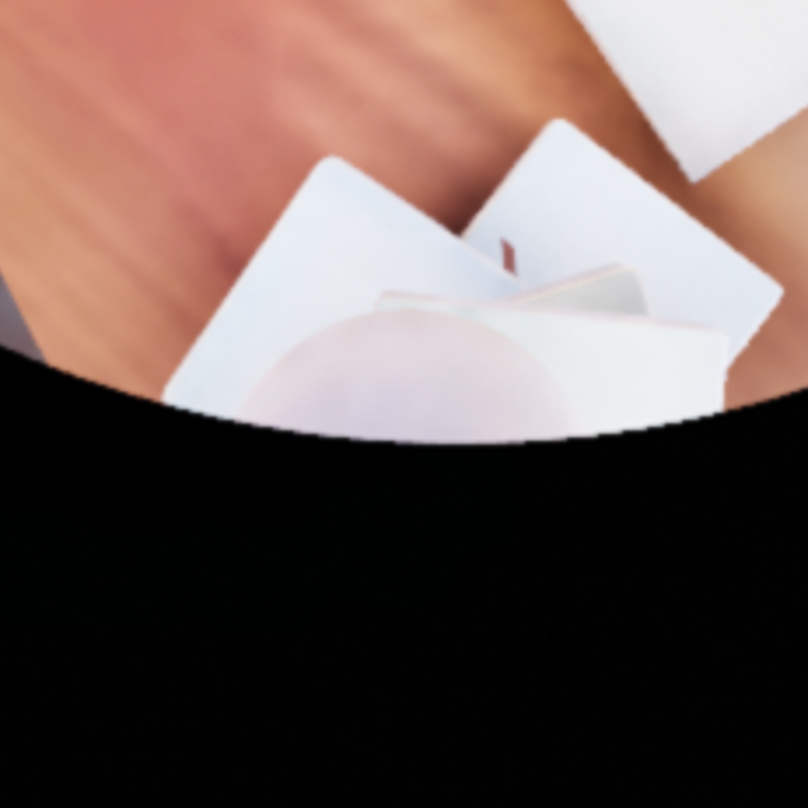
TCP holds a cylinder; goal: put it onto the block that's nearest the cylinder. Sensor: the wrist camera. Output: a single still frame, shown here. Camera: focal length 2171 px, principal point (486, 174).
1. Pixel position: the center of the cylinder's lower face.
(407, 496)

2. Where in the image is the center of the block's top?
(534, 495)

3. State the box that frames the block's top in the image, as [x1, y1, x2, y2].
[335, 293, 731, 697]

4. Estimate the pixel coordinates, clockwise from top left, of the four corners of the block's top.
(374, 293), (731, 330), (694, 697), (335, 661)

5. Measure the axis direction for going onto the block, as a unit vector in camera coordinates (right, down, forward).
[-0.02, 0.02, 1.00]

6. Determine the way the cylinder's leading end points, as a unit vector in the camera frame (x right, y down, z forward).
[-0.03, -0.04, 1.00]

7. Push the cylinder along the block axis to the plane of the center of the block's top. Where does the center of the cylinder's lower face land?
(408, 491)

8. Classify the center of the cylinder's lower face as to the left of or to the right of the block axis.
left

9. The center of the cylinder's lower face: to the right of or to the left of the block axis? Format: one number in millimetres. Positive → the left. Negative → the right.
10

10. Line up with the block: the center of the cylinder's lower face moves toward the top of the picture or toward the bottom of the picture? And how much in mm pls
0 mm
